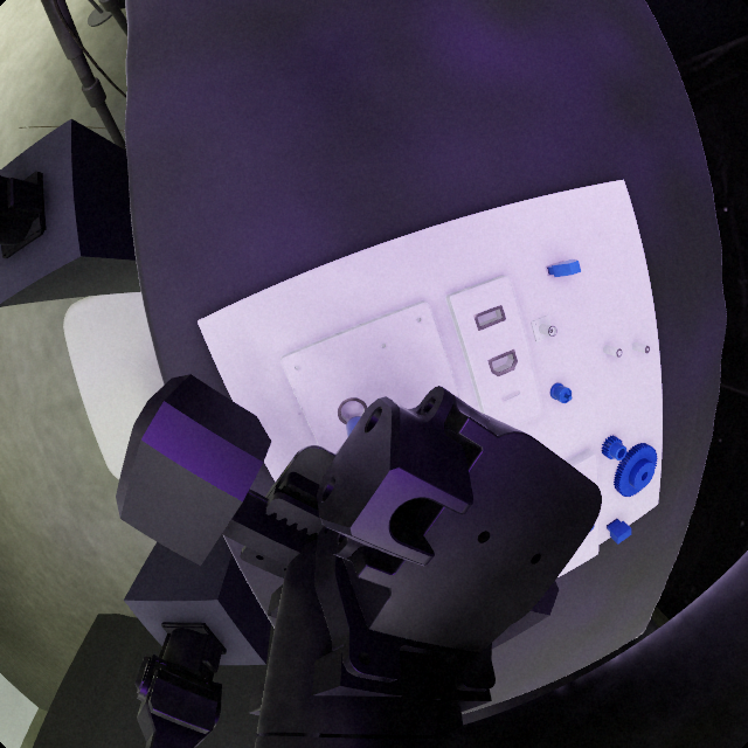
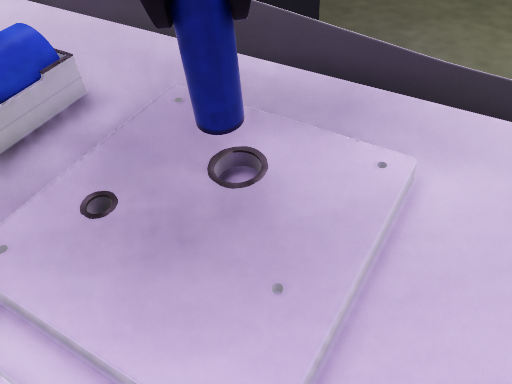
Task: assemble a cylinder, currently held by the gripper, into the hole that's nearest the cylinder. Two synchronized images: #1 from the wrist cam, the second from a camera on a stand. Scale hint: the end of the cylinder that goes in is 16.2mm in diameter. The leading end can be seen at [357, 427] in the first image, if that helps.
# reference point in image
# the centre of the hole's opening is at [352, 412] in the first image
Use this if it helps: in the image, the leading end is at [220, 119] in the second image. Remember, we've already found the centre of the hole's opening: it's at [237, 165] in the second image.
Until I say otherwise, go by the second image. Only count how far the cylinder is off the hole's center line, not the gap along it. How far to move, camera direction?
2 mm toward the camera.
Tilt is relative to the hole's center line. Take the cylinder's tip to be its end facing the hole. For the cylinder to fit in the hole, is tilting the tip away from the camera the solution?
No
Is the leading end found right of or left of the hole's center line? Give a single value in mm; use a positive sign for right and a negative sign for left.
-4
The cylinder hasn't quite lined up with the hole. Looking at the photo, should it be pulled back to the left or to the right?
It should be pulled back to the right.
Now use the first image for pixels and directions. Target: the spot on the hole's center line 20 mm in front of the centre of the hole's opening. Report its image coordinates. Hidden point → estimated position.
[354, 422]
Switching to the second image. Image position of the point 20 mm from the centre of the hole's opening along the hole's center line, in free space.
[232, 120]
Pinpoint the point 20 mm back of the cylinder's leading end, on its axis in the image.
[211, 67]
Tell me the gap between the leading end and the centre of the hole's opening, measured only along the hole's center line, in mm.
20
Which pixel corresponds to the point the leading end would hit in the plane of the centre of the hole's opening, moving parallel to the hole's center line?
[226, 163]
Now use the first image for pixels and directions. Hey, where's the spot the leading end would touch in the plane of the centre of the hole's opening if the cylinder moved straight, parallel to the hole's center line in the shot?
[356, 416]
